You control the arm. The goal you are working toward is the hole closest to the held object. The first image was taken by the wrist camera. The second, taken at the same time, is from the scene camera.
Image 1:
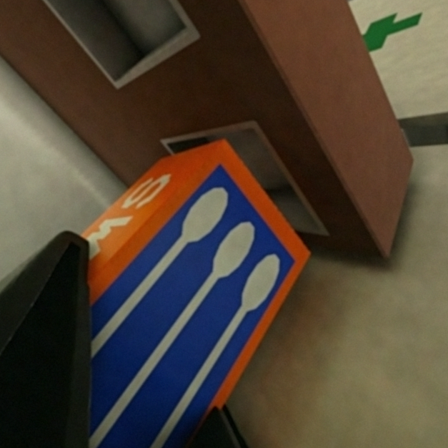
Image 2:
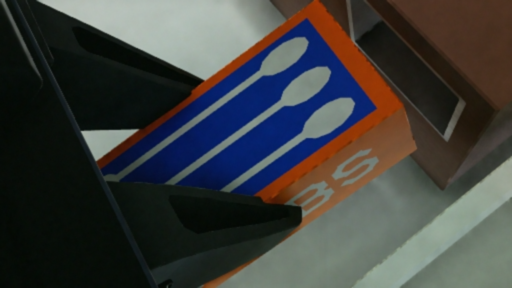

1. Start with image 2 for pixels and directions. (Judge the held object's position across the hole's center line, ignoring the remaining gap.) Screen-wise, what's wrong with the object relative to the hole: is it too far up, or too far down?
It's too far up on the screen.
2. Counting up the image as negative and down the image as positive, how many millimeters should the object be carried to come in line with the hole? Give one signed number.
+2.7 mm
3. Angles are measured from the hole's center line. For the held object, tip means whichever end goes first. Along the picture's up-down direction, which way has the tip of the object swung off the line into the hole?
Downward
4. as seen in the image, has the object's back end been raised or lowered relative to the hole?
it's been raised.
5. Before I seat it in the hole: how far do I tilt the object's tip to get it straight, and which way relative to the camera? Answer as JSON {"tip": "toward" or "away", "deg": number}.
{"tip": "away", "deg": 5.0}
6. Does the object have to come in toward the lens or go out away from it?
out
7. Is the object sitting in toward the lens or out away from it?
in
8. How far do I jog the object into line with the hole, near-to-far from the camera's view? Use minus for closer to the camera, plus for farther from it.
+1.8 mm
